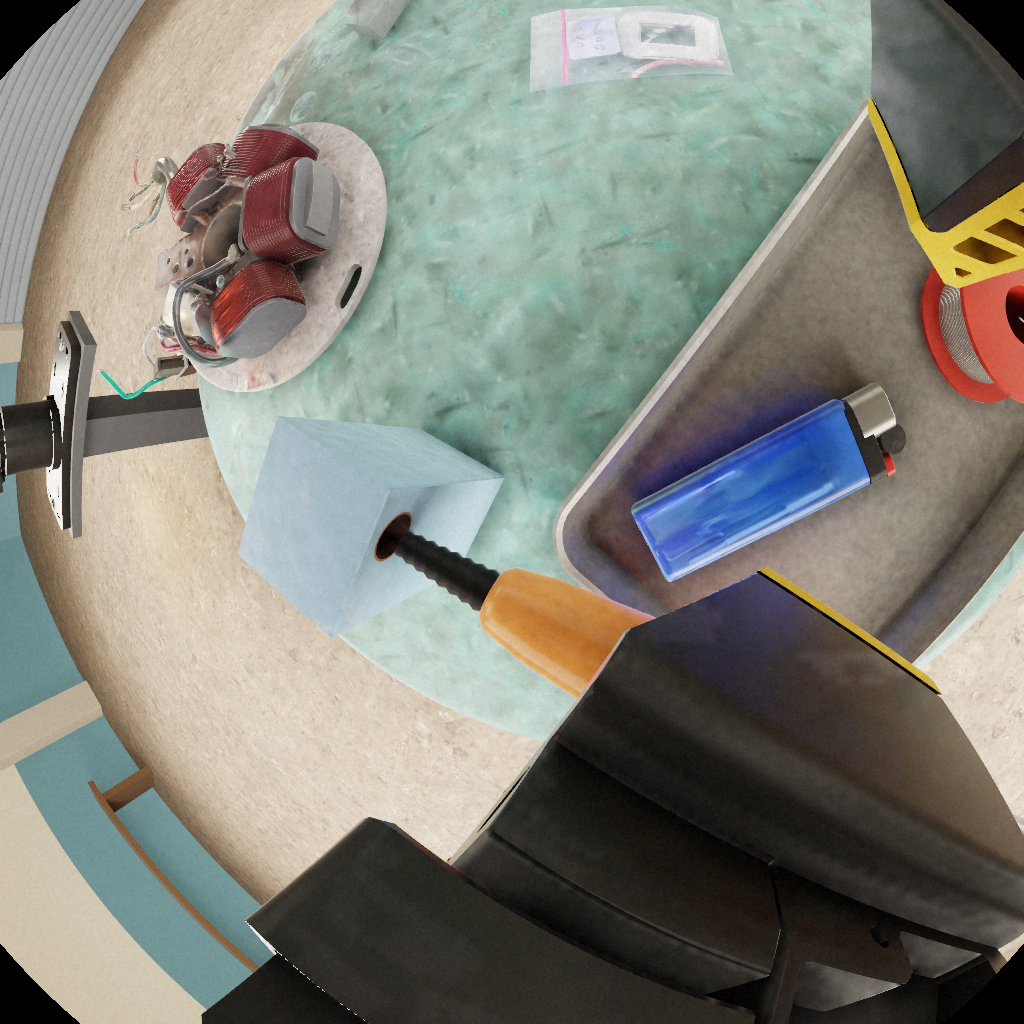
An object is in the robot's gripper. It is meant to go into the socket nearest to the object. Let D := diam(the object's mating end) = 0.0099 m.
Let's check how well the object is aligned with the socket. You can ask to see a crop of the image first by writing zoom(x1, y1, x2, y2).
zoom(280, 430, 520, 670)
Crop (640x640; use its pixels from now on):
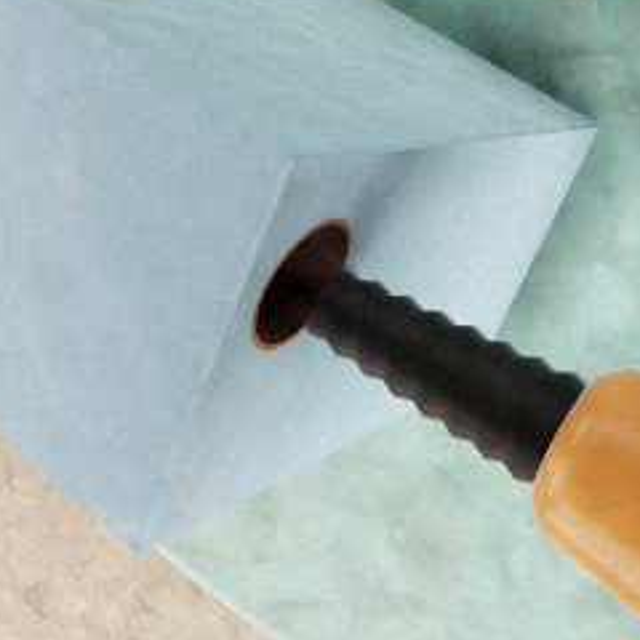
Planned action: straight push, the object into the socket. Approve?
No. Tilt the object's tail end 3° toward the bottom of the picture, pivoting on its leading end. Shift the object 3.4 mm to the near side. Then push it straight in.
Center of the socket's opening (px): (302, 285)
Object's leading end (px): (326, 300)
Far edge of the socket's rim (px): (324, 300)
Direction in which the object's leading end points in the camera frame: [-0.87, -0.45, 0.20]
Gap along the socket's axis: 1.1 mm
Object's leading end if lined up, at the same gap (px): (312, 292)
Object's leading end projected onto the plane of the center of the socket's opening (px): (316, 293)
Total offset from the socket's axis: 3.4 mm
